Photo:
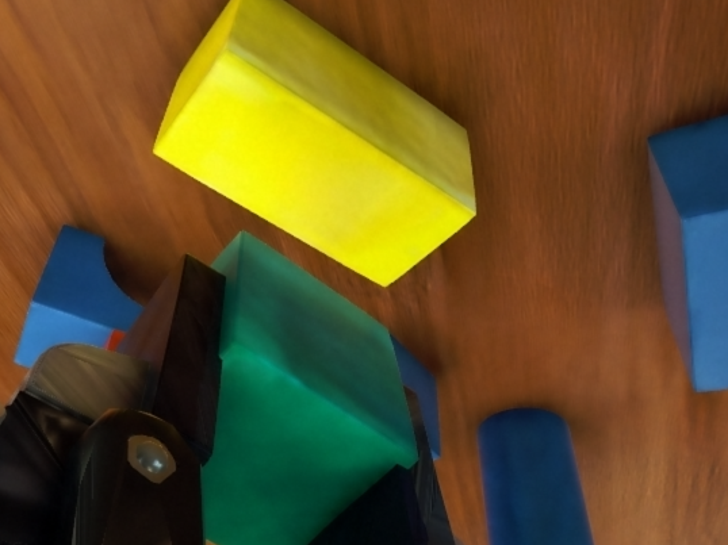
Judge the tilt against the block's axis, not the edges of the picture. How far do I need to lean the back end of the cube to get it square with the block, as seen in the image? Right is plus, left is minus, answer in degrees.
-4°

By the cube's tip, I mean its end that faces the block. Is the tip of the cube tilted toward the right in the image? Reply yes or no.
no

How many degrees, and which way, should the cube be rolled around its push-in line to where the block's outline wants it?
3° counterclockwise.

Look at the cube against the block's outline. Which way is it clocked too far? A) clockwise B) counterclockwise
A

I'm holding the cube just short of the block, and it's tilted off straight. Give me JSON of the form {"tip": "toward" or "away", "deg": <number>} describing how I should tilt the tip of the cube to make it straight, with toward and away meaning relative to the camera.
{"tip": "toward", "deg": 17}

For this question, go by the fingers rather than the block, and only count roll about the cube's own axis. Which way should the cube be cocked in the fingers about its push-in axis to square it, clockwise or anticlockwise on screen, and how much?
anticlockwise, 2°

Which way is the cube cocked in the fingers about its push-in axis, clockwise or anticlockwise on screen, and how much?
clockwise, 2°

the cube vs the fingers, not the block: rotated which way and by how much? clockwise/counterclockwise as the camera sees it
clockwise, 2°

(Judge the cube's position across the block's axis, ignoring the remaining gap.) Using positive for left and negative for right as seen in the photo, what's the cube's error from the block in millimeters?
+6.6 mm

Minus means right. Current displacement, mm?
6.6 mm
